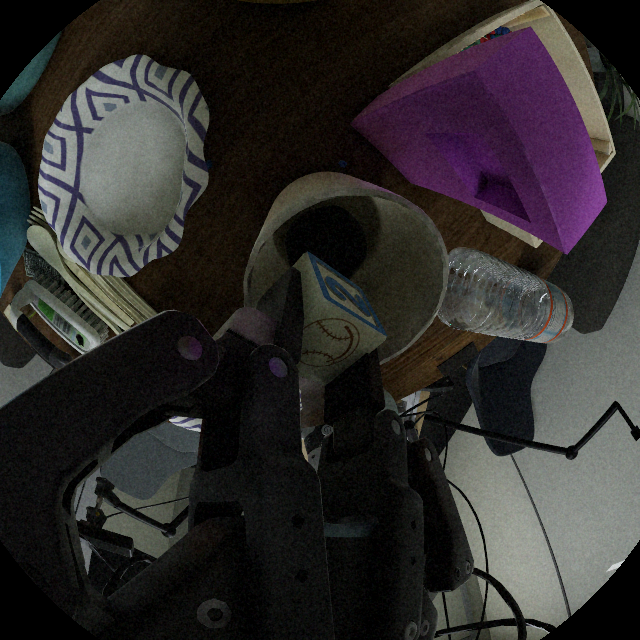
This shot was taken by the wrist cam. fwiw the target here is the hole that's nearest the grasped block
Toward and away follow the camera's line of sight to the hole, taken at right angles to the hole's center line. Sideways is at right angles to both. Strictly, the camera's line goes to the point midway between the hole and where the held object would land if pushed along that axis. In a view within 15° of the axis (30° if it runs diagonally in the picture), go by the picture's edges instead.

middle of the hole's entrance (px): (477, 172)
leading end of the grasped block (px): (346, 292)
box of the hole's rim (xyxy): [424, 131, 531, 223]
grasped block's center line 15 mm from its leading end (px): (318, 321)
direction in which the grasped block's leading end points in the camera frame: [0.64, -0.65, -0.40]
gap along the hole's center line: 63.1 mm
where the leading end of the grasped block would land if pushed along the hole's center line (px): (476, 160)
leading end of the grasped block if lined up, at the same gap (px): (356, 294)

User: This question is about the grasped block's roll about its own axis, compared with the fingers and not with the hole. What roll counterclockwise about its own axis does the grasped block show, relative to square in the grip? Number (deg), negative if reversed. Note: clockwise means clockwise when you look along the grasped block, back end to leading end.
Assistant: -8

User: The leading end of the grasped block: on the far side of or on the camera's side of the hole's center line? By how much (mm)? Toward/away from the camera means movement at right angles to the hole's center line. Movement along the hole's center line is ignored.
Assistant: 6.8 mm to the camera's side

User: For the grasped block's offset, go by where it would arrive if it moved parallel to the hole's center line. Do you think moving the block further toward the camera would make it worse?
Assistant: Yes

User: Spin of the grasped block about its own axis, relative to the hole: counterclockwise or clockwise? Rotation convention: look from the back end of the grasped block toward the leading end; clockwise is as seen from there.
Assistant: clockwise

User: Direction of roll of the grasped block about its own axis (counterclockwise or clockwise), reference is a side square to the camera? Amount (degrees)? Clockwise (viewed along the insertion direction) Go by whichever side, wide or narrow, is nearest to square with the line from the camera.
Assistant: 36 deg clockwise
